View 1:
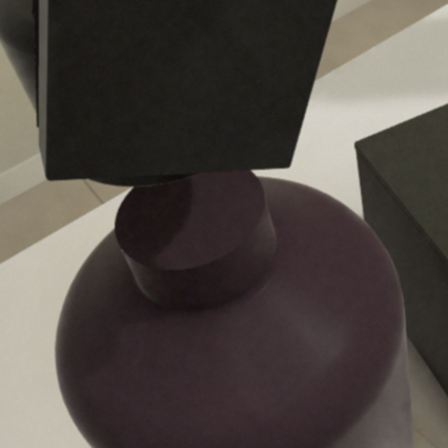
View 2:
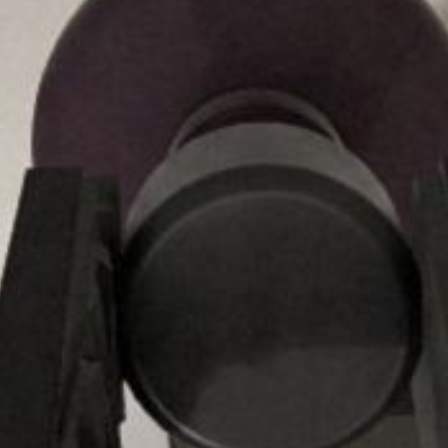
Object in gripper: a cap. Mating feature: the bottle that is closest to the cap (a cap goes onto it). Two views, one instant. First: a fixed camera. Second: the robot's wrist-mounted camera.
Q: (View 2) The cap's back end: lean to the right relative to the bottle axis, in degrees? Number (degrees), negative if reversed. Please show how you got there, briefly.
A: Leading end at (262, 259)
20 mm back along its center line: (266, 315)
If it were straight, that would be at (266, 314)
The difference has a component of 0.6 px to the right
At about 9.31 px/mm, that's 0.6 / 9.31 = 0.1 mm
Its back end leans asin(0.1 / 20) = 0° that way
So: 0
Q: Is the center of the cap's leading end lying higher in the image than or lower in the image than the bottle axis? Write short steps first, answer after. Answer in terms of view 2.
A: Leading end at (262, 259), bottle at (258, 198)
Gap along the axis ≈ 21.1 mm
Pushed straight on, it lands at (258, 213)
Its miss has a component of 14.3 px toward the bottom of the picture
Scale that way ≈ 7.21 px/mm
Offset = 14.3 / 7.21 = 2.0 mm
So: lower
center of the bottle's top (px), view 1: (189, 209)
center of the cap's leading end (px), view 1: (165, 107)
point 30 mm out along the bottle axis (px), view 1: (134, 62)
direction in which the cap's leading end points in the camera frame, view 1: [0.14, 0.69, 0.72]
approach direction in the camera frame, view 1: [0.14, 0.68, 0.72]
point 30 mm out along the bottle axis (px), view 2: (263, 265)
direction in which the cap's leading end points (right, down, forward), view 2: [0.04, -0.16, 0.99]
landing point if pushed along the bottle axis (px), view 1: (200, 205)
